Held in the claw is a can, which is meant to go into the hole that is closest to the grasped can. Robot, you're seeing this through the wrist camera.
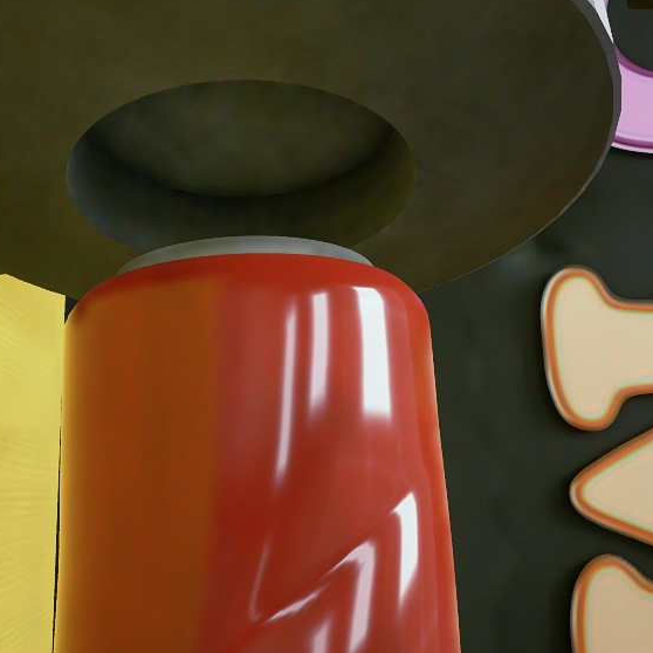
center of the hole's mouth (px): [241, 194]
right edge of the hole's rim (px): [412, 192]
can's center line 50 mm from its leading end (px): [250, 559]
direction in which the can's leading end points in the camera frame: [-0.02, -0.97, 0.25]
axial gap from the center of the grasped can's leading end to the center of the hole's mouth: 21 mm
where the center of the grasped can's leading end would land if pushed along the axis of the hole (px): [244, 185]
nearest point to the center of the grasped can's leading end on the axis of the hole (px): [242, 287]

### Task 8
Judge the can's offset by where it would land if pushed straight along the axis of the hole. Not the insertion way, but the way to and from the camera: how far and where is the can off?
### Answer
3 mm too close to the camera

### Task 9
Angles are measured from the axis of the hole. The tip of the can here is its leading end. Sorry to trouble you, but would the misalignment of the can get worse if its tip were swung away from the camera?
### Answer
No

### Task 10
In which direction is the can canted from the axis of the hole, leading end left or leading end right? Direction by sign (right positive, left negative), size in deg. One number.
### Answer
0
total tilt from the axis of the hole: 6°
